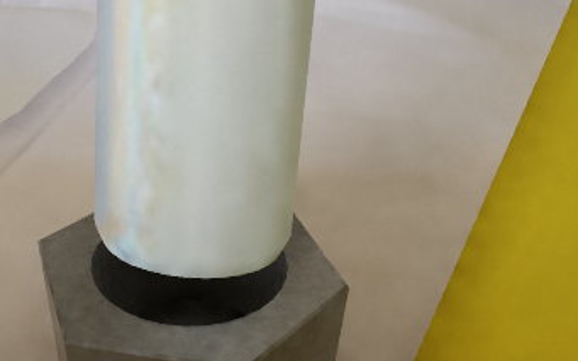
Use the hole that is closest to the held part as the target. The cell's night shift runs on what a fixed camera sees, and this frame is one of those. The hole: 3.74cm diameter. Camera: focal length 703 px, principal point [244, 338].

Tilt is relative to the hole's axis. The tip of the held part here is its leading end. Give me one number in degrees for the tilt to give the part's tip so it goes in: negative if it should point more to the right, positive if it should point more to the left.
-3°
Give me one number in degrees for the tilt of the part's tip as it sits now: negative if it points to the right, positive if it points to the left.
+3°
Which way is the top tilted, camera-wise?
Away from the camera.
